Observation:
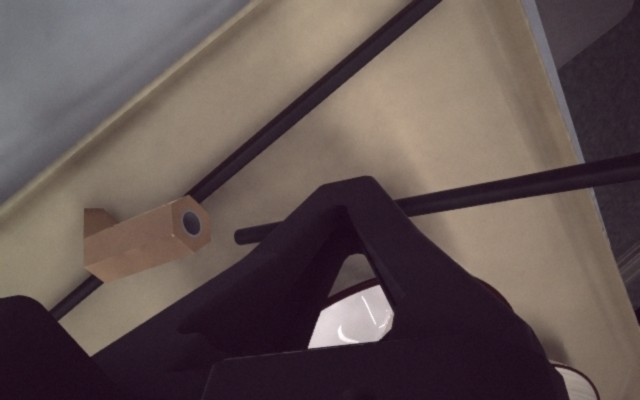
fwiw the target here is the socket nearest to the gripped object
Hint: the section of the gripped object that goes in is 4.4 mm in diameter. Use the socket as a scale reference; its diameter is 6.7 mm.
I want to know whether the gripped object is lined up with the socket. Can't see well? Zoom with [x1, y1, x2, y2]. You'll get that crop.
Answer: [160, 190, 300, 330]
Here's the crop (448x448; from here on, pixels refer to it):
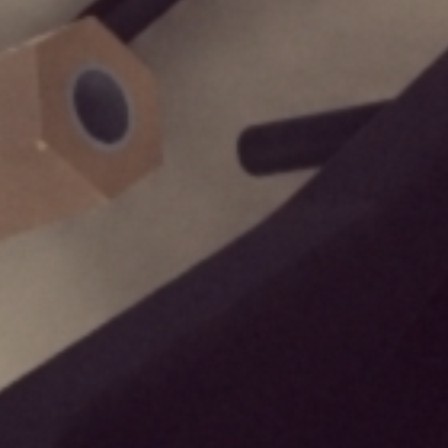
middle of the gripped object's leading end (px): (244, 153)
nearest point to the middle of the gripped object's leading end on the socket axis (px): (231, 57)
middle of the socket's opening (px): (101, 106)
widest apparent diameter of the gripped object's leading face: 54 px
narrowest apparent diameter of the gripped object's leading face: 25 px

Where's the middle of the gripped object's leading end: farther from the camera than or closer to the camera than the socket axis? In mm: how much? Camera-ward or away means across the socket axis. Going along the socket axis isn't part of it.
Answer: closer, 3 mm

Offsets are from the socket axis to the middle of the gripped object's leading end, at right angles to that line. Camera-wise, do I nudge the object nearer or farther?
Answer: farther

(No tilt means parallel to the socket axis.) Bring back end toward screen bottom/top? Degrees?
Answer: Toward screen top, 8°

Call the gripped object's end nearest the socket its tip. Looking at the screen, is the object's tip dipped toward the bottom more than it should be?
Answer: No
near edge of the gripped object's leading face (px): (232, 158)
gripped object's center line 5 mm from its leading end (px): (300, 143)

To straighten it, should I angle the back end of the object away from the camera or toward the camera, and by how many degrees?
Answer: Toward the camera, 8 degrees

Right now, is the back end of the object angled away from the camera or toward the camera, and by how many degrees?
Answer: Away from the camera, 8 degrees
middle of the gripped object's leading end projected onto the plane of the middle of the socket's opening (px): (112, 198)
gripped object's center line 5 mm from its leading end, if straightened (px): (293, 136)
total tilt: 12°
